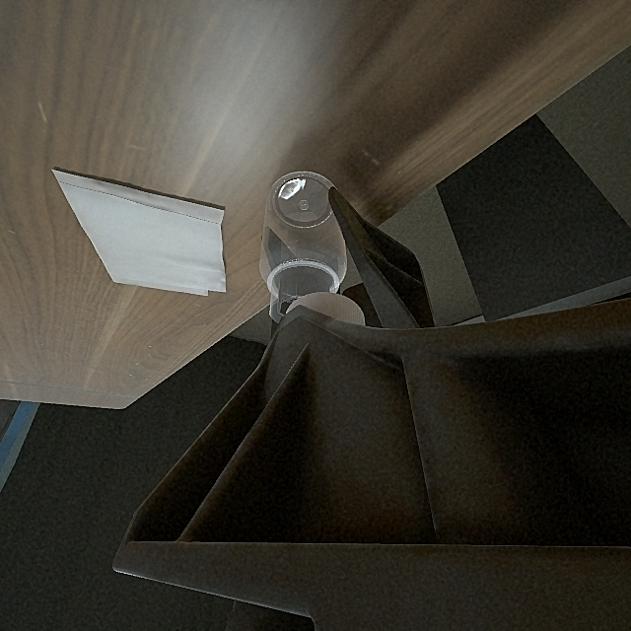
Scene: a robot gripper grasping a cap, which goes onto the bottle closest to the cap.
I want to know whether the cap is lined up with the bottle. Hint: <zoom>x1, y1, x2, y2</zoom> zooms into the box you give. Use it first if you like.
<zoom>230, 260, 390, 420</zoom>
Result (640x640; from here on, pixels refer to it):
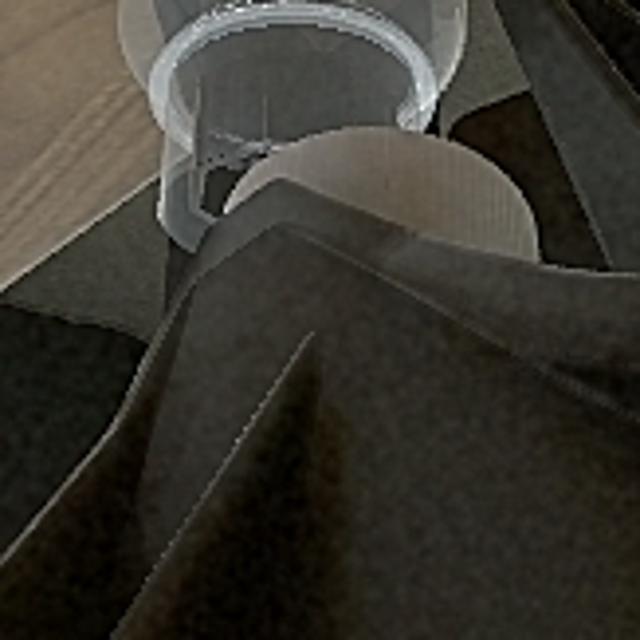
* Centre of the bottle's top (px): (292, 198)
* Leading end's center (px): (377, 248)
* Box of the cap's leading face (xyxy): [220, 125, 536, 347]
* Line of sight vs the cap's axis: 46°
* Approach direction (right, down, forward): [-0.02, -0.88, 0.48]
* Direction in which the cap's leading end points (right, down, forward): [0.06, -0.70, 0.71]
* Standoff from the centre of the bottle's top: 7.1 mm
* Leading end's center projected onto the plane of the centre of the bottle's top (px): (375, 195)
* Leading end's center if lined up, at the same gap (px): (292, 251)
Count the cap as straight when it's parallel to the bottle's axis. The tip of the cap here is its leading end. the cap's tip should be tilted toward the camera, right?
yes
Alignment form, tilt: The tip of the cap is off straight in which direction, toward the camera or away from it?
The tip is off straight by 16° away from the camera.
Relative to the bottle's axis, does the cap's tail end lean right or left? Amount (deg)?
4° left
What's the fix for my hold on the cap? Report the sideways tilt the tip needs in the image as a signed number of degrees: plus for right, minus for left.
-4°
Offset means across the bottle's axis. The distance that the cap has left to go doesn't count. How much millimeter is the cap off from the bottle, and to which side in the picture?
10.0 mm to the right
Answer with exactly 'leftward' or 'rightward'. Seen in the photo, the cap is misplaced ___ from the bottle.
rightward
